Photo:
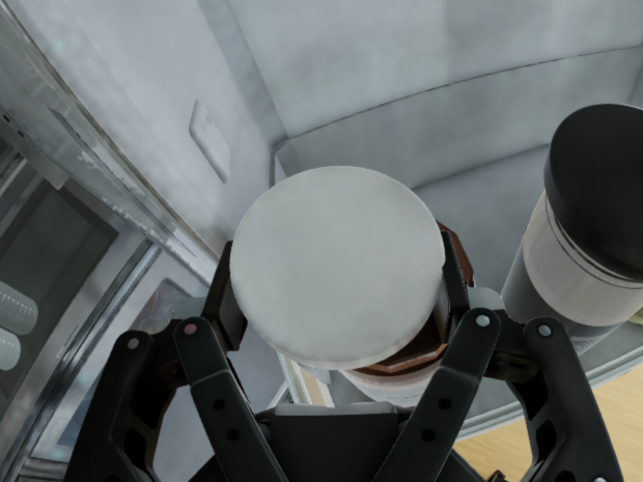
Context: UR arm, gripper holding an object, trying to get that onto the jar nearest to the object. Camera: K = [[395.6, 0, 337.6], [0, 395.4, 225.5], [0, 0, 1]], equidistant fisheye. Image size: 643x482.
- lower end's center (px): (338, 270)
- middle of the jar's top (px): (385, 279)
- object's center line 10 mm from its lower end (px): (336, 258)
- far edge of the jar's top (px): (358, 212)
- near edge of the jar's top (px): (418, 359)
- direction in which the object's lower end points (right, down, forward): [0.05, 0.50, 0.86]
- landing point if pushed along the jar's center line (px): (343, 279)
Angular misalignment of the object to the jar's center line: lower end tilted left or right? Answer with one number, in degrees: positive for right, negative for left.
-8.1
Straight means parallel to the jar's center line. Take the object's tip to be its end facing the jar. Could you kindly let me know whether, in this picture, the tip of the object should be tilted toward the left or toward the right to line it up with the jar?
The tip should be tilted toward the right.
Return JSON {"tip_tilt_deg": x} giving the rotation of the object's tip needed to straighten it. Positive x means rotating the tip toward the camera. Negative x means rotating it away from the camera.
{"tip_tilt_deg": 4.6}
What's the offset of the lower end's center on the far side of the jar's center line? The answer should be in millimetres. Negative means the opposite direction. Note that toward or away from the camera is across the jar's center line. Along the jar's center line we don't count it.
6
